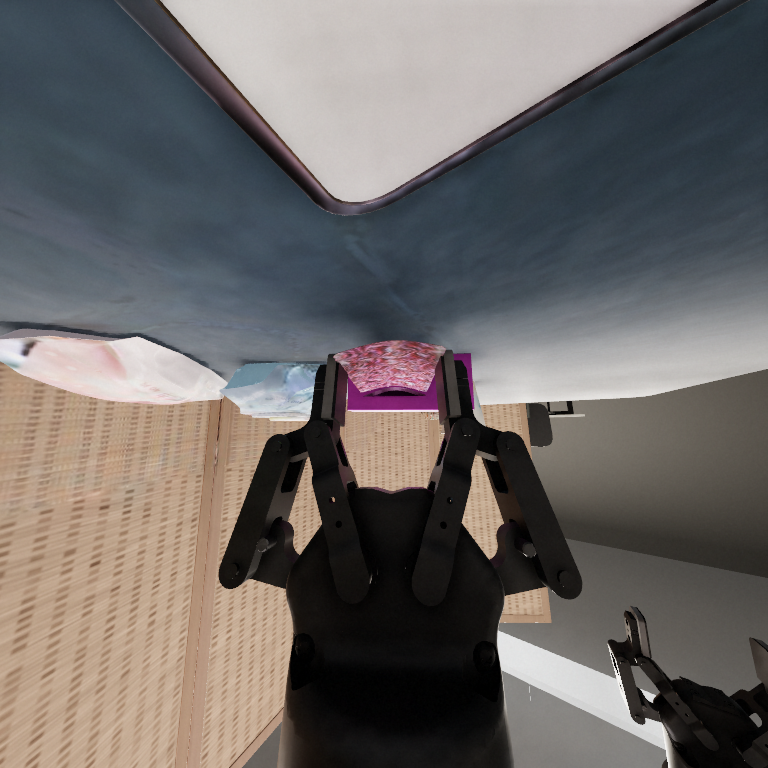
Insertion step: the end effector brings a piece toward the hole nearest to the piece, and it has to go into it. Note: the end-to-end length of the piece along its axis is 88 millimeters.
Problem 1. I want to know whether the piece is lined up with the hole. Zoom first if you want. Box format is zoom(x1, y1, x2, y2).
zoom(350, 320, 470, 440)
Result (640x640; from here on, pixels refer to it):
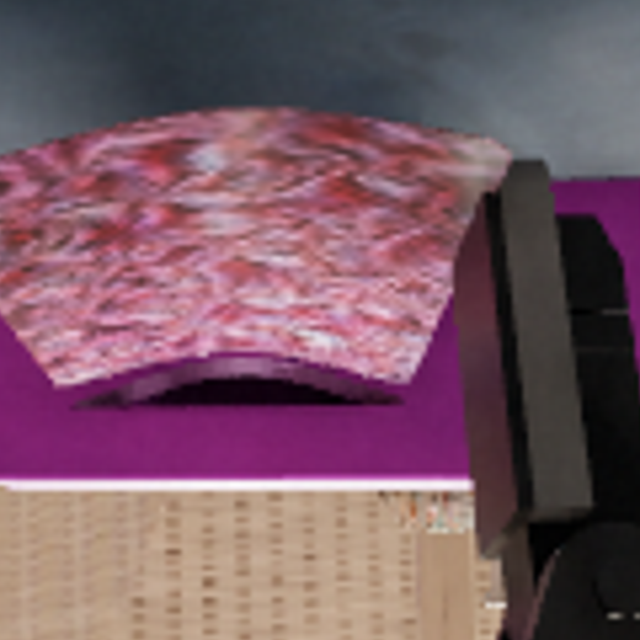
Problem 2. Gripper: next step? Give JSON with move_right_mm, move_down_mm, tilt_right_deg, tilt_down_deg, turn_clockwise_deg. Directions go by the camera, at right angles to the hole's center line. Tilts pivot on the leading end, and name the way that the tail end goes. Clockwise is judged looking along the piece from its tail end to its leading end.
{"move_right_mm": 0.4, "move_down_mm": -0.2, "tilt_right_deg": 0, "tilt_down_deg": 6, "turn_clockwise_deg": 0}
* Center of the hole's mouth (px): (236, 382)
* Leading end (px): (232, 368)
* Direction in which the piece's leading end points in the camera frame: [0.07, 0.26, 0.96]
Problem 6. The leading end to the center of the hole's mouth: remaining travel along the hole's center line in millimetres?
Hard to tell from nearly end-on: probably 9 to 31 mm. A side view would settle it.
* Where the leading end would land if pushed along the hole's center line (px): (234, 383)
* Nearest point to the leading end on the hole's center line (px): (234, 366)
